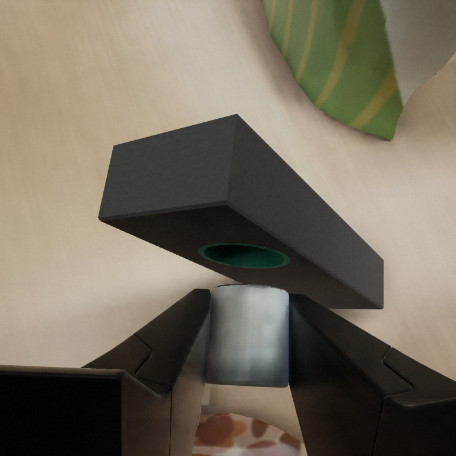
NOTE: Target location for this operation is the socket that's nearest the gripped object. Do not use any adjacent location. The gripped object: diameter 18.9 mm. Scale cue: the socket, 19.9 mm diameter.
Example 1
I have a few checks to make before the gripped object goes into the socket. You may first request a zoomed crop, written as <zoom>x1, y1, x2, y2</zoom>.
<zoom>150, 170, 380, 400</zoom>
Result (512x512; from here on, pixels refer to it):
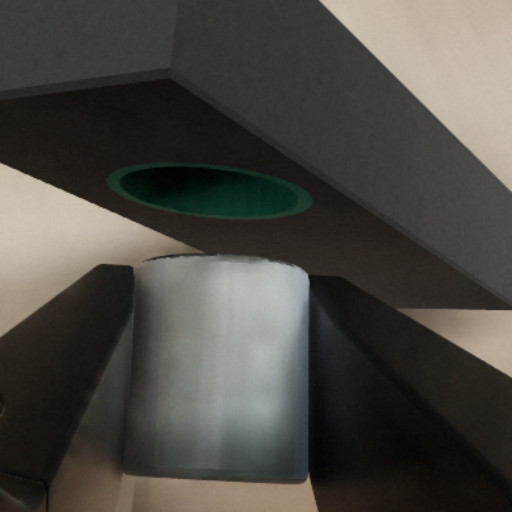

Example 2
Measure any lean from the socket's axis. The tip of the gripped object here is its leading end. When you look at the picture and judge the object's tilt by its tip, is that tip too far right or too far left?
The tip is too far left.

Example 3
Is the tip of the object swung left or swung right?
It's swung left.
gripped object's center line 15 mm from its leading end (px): (215, 413)
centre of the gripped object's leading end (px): (220, 269)

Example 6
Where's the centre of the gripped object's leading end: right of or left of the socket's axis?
right
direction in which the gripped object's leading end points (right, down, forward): [0.05, -0.95, 0.32]
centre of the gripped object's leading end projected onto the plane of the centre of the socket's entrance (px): (227, 195)

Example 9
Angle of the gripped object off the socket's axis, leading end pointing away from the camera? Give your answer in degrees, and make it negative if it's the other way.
0
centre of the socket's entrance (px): (208, 193)
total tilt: 4°
